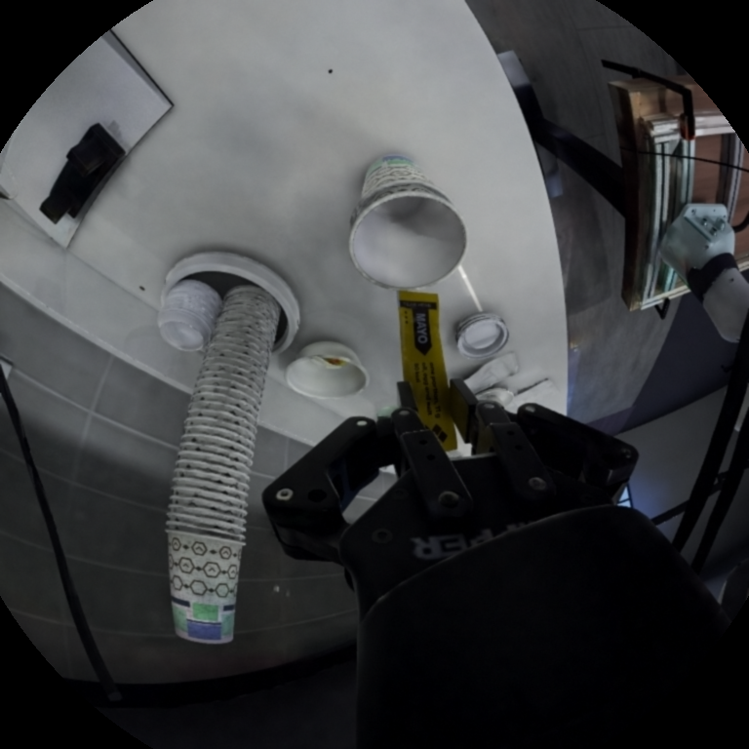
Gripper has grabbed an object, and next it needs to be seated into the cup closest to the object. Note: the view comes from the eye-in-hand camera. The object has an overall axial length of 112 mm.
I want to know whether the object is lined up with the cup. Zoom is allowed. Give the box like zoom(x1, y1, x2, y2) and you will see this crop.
zoom(230, 120, 590, 480)
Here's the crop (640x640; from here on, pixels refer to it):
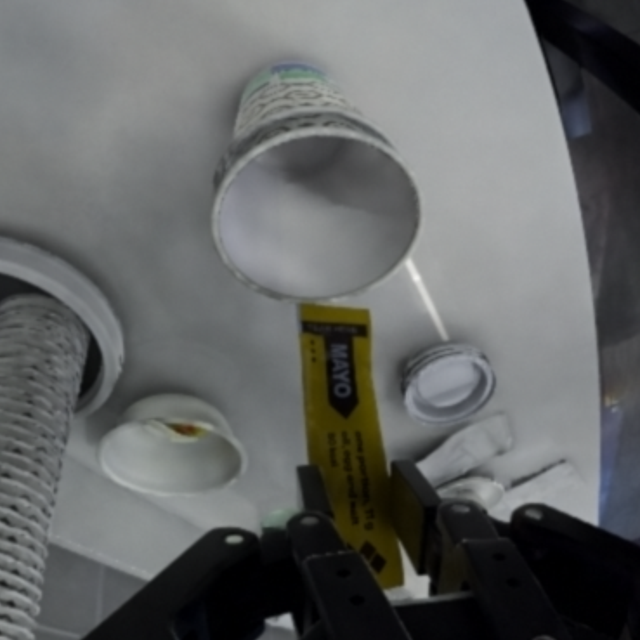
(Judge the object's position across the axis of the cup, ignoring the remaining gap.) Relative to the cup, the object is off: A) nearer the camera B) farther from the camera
B
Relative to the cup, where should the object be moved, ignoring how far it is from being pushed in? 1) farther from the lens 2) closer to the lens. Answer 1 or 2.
2
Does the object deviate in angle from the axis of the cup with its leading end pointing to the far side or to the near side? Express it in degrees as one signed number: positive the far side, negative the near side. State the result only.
-8
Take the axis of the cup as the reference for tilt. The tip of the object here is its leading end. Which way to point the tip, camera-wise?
Away from the camera.
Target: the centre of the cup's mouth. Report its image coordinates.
(319, 225)
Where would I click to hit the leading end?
(332, 305)
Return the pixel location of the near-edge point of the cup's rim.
(299, 137)
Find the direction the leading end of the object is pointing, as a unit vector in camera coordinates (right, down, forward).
[-0.03, -0.92, 0.39]
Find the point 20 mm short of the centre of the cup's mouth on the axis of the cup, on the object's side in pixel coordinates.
(325, 254)
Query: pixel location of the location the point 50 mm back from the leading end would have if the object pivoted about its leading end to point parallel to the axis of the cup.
(351, 407)
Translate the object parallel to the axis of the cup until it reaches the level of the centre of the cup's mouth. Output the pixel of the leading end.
(322, 256)
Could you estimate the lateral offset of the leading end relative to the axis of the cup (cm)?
1.68 cm
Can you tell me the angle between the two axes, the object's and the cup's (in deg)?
9°
